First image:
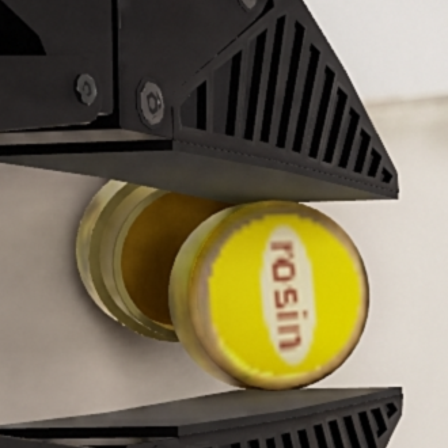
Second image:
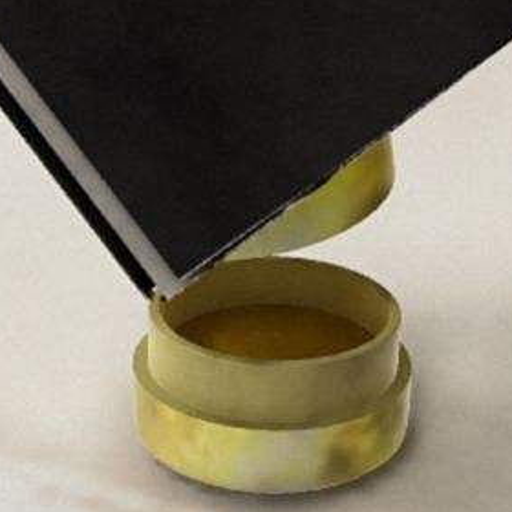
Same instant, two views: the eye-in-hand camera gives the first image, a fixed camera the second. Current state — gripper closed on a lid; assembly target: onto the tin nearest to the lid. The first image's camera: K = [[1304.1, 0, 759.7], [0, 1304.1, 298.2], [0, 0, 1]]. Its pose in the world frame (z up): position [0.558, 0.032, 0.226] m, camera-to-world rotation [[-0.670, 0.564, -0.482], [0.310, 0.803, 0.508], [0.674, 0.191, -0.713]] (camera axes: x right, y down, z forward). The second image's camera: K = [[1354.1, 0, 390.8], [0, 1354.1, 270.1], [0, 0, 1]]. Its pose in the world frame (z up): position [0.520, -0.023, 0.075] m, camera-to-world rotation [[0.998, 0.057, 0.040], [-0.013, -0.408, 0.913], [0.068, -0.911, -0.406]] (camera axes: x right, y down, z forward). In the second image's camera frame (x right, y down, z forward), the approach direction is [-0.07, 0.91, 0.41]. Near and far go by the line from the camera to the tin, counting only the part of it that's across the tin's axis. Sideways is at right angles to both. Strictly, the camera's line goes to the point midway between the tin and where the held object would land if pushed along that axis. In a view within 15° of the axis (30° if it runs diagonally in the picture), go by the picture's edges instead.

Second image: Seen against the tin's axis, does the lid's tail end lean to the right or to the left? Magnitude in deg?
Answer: Left, 10°

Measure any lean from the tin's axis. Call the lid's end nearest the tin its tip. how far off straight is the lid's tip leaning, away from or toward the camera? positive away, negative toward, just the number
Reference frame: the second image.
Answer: +7°

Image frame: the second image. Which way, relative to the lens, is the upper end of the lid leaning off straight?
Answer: Toward the lens

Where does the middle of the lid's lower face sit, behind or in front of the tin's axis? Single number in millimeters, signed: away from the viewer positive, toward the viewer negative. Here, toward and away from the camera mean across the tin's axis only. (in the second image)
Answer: 6.9

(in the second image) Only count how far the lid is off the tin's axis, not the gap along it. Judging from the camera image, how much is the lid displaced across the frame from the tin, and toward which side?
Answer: 2.4 mm toward the left

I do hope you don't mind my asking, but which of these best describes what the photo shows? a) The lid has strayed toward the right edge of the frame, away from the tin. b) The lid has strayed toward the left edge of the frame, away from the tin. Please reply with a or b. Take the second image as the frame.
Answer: b
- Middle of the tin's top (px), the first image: (200, 260)
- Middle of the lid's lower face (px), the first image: (263, 296)
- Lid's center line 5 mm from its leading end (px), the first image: (278, 295)
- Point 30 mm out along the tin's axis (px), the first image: (276, 295)
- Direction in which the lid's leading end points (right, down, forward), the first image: [-0.73, 0.02, 0.68]
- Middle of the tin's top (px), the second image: (275, 305)
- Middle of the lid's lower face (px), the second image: (256, 186)
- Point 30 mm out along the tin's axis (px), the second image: (285, 28)
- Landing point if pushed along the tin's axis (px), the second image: (254, 278)
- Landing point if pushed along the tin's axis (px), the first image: (236, 284)
